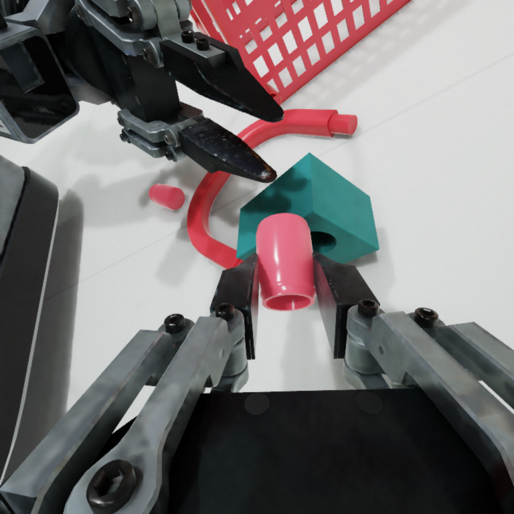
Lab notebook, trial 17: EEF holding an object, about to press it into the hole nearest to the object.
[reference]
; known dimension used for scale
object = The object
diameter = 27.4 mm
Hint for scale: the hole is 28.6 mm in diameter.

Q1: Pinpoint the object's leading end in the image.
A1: (282, 226)
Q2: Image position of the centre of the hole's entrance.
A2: (311, 244)
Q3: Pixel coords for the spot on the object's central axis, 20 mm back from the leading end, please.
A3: (284, 259)
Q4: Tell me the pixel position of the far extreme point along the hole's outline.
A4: (310, 255)
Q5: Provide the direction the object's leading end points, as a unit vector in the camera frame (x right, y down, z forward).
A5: [-0.02, -0.87, 0.48]
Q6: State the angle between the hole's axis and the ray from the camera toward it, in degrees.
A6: 60
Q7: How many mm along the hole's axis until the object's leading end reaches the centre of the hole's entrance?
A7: 1.7 mm
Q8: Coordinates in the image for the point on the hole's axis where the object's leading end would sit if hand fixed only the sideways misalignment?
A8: (311, 246)
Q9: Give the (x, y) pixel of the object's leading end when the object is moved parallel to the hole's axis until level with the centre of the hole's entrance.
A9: (282, 223)
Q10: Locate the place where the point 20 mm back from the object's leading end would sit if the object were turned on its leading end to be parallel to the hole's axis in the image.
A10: (282, 260)
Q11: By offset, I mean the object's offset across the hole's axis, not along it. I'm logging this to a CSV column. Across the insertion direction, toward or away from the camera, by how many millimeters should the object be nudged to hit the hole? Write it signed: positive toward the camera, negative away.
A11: -23.2
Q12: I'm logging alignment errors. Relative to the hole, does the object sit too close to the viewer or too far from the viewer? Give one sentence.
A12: It sits too close to the viewer.
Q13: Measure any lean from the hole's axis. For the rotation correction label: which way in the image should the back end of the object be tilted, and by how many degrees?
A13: Left, 4°
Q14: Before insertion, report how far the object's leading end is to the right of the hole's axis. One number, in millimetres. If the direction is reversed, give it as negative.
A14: -15.7
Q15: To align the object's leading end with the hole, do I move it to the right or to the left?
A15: right
